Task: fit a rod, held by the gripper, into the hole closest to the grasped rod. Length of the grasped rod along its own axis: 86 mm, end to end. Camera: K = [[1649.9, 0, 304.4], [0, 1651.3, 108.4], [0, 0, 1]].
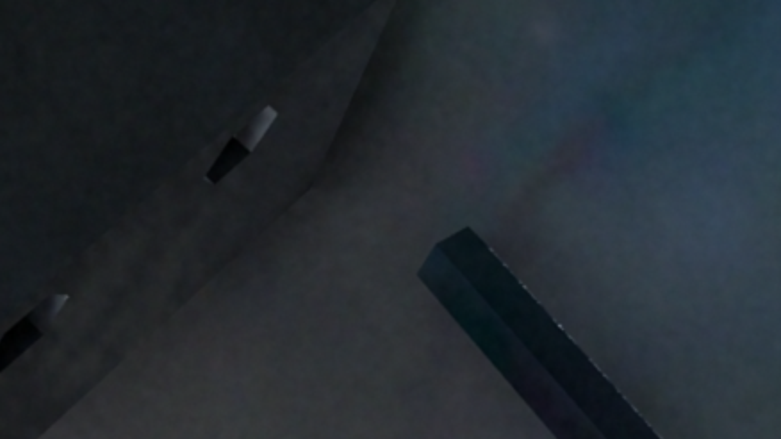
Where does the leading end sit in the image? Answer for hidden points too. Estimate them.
[449, 256]

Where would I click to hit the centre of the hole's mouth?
[241, 145]

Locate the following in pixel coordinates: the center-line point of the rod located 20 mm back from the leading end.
[581, 406]

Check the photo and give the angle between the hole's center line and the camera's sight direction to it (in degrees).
77°

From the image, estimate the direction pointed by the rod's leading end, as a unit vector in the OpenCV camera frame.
[-0.56, -0.64, 0.53]

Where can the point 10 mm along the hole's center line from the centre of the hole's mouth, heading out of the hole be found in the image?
[315, 213]

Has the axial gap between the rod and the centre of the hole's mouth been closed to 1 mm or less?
No

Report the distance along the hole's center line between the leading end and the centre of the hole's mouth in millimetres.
22.1 mm

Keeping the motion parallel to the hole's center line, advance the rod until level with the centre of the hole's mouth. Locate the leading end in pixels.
[285, 107]

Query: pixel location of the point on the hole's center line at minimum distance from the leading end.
[407, 298]

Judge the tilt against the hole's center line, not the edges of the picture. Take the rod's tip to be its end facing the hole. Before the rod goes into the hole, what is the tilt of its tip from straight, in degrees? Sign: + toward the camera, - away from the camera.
-20°

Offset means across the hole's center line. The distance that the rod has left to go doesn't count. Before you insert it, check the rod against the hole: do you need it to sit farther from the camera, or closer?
Closer

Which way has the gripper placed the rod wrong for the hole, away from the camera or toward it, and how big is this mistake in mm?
Away from the camera, 3.3 mm.

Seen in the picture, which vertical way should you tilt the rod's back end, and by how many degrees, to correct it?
Up, 6°

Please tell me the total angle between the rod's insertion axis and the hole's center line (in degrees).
21°
